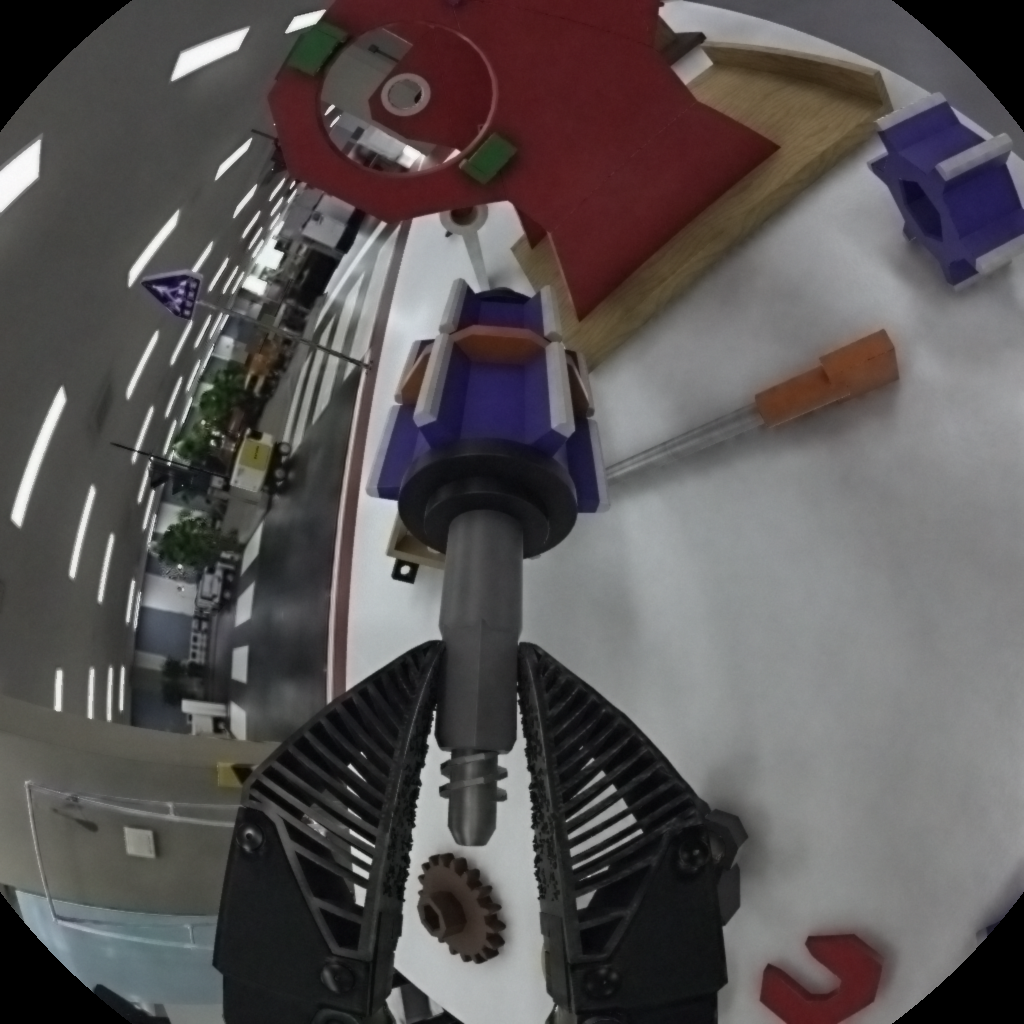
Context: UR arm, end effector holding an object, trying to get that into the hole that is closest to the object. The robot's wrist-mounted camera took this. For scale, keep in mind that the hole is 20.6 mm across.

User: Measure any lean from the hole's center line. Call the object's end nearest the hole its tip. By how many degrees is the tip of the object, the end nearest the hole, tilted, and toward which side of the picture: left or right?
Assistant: 11° to the right

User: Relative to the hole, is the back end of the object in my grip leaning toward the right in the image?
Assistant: No

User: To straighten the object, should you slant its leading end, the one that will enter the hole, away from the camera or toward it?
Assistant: toward
